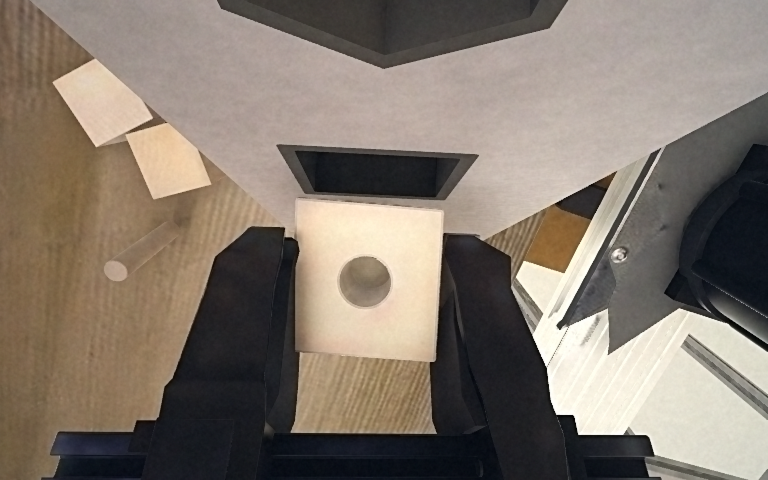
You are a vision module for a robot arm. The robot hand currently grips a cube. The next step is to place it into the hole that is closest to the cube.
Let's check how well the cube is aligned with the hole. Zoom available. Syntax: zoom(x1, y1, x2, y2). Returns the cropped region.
zoom(200, 90, 530, 420)
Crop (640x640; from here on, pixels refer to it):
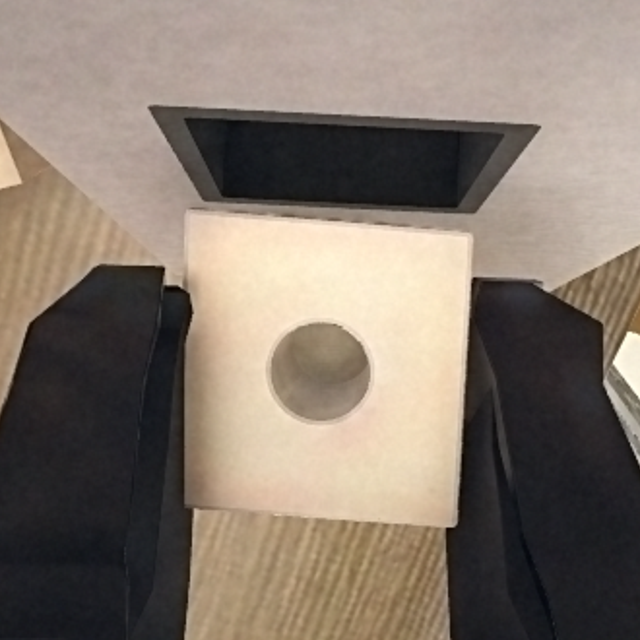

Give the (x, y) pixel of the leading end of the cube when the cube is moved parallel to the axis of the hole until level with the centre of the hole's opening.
(340, 169)

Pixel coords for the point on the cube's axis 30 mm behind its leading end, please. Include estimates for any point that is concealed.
(323, 472)

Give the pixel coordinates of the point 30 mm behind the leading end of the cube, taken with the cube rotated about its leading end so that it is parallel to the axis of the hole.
(326, 485)

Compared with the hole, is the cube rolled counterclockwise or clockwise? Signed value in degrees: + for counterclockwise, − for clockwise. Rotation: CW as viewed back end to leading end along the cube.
4

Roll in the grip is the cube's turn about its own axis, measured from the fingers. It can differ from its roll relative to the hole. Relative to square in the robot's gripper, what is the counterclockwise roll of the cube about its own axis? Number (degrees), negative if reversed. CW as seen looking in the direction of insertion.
6

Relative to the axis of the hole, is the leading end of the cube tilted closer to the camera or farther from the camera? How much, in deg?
Closer, 13 degrees

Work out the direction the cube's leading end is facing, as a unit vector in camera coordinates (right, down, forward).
[0.06, -0.99, -0.09]

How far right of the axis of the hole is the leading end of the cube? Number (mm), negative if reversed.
0

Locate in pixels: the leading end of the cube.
(338, 216)

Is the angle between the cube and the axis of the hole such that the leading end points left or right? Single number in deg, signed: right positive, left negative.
1

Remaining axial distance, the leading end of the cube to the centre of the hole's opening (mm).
5 mm

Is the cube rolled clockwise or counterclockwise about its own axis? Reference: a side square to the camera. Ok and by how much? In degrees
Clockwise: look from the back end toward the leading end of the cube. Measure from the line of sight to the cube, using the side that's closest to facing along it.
Counterclockwise, 4 degrees

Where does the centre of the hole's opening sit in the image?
(342, 170)
